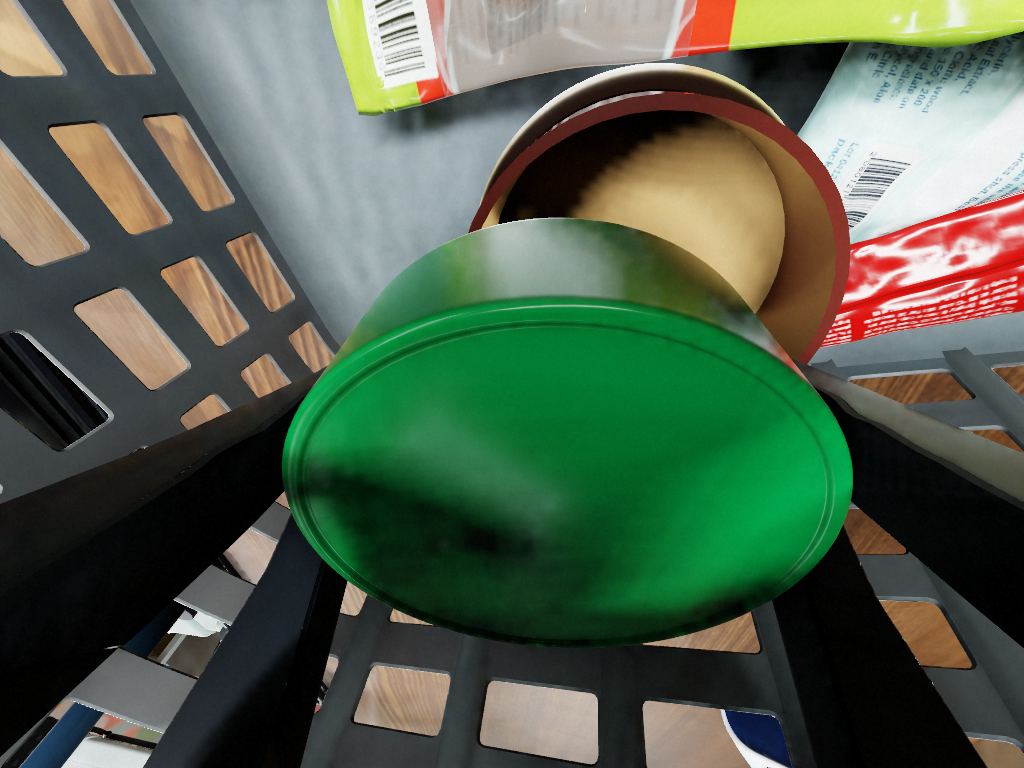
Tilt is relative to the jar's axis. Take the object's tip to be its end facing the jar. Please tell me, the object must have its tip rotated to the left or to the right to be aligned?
To the right.
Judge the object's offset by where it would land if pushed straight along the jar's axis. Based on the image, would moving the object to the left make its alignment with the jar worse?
Yes
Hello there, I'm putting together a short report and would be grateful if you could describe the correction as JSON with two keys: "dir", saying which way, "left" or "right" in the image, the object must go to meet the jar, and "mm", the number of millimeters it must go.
{"dir": "right", "mm": 12.6}
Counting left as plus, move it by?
-12.6 mm
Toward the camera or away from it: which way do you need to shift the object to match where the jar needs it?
Toward
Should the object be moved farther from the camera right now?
No
